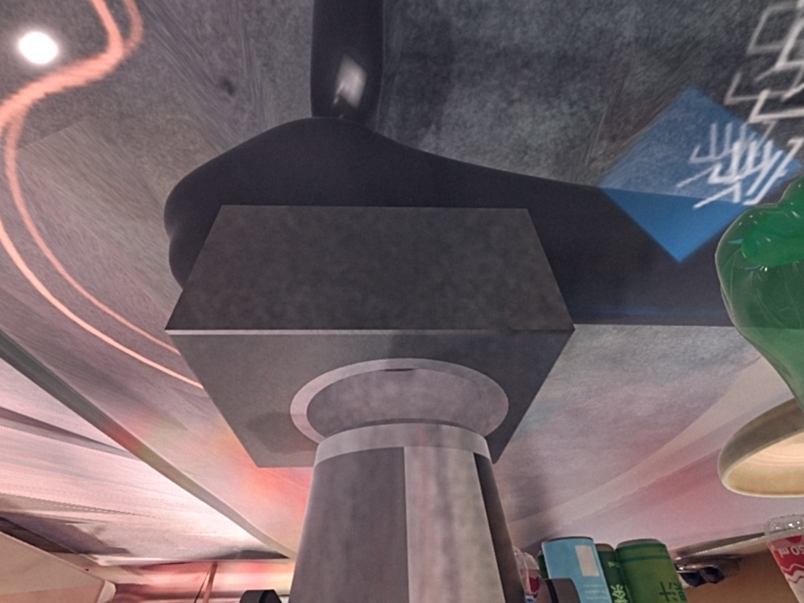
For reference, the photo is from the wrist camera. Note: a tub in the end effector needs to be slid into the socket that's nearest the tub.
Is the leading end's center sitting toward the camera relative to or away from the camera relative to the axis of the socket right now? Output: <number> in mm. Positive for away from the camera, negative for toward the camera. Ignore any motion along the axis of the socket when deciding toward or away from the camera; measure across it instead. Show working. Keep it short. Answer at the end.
Leading end at (402,444), socket at (400,417)
Gap along the axis ≈ 8.4 mm
Pushed straight in, it lands at (401,418)
Its miss has a component of 1.0 px away from the camera
Scale that way ≈ 1.36 px/mm
Offset = 1.0 / 1.36 = 0.7 mm
Final answer: 0.7

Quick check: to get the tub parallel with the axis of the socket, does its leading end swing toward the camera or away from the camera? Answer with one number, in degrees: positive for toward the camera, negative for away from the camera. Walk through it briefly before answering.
If it were straight, the tub would be seen about 68° from end-on
It's seen about 75° from end-on
Its tail end leans 75 - 68 = 7° away from the camera, so its leading end points toward the camera
Final answer: -7
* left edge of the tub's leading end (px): (321,446)
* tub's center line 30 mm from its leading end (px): (405,558)
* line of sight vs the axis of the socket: 65°
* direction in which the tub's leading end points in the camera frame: [-0.03, -0.82, 0.57]
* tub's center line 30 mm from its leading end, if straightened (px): (405,556)
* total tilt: 7°
